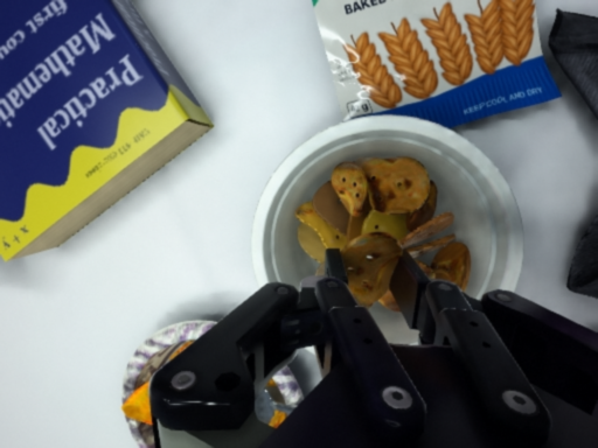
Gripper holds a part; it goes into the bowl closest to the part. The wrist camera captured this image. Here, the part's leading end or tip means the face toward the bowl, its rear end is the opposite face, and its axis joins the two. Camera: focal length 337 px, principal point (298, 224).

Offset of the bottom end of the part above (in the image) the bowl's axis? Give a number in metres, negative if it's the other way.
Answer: -0.001
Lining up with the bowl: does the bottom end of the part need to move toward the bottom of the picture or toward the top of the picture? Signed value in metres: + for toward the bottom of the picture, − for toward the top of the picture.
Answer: -0.001
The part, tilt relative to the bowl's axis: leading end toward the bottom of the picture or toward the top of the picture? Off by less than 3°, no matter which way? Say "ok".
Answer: Up
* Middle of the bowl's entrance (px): (379, 253)
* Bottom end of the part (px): (363, 268)
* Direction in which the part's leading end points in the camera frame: [0.13, -0.68, 0.72]
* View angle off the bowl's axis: 15°
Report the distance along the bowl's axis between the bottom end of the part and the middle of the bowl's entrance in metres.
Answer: Can't tell exactly when looking along the axis: roughly 0.010 to 0.031 m. A side view would settle it.
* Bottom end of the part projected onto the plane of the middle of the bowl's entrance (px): (361, 254)
